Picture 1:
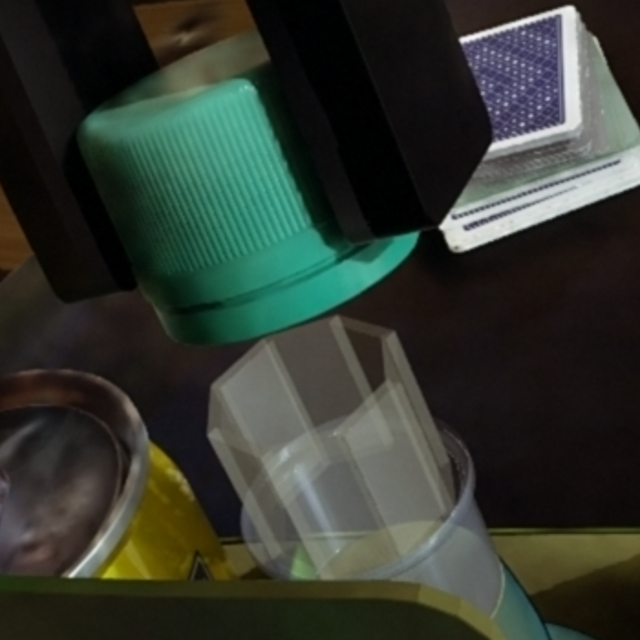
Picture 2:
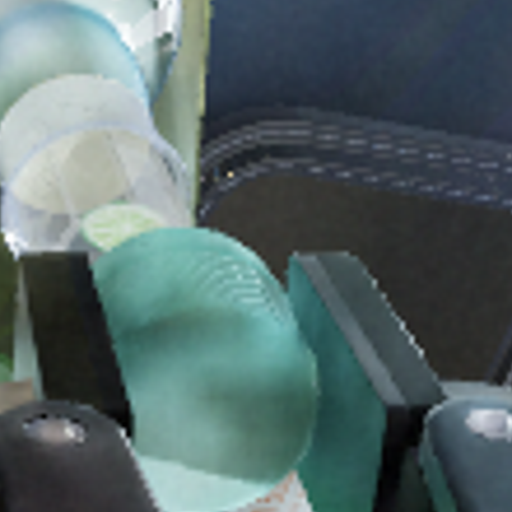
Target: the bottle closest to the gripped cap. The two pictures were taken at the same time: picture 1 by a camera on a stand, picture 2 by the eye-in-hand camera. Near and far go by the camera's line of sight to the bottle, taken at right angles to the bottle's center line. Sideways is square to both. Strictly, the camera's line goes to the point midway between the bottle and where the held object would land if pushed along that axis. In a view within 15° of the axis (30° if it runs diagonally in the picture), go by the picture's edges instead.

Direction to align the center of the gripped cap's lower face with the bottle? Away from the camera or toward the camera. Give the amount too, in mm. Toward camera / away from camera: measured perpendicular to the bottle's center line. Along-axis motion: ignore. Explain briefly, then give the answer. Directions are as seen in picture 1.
Picture 1: leading end at x=290, y=278, bottle at x=301, y=383
Picture 2: leading end at x=172, y=327, bottle at x=121, y=275
Let g be the gap along the axis, d the offset away from picture 1's camera, and s the offset to the right in picture 1
s ≈ 3.3 mm
In picture 1 it looks 9.1 mm out along the axis: 0.82 g + 0.57 d - 0.01 s = 9.1
In picture 2 it looks 7.5 mm out along the axis: 0.61 g - 0.78 d - 0.13 s = 7.5
Solving: g = 11.8 mm, d = -0.9 mm
=> Away, 0.9 mm

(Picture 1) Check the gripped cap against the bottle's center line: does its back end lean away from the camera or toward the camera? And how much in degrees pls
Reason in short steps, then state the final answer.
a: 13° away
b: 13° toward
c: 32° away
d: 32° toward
If it were straight, the gripped cap would be seen about 59° from end-on
It's seen about 72° from end-on
Its back end leans 72 - 59 = 13° away from the camera, so its leading end points toward the camera
=> a
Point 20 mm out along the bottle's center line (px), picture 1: x=222, y=217
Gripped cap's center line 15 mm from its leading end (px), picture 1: x=226, y=131
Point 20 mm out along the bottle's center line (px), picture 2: x=160, y=381
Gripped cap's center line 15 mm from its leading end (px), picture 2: x=195, y=390
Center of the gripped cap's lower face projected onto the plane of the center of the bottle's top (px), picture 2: x=149, y=267
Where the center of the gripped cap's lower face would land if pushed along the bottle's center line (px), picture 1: x=334, y=374

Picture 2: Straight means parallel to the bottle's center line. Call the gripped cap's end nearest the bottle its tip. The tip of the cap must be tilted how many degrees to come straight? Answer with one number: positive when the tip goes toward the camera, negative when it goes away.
+13°

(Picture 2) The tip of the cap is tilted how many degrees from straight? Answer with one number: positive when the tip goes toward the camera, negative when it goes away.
-13°
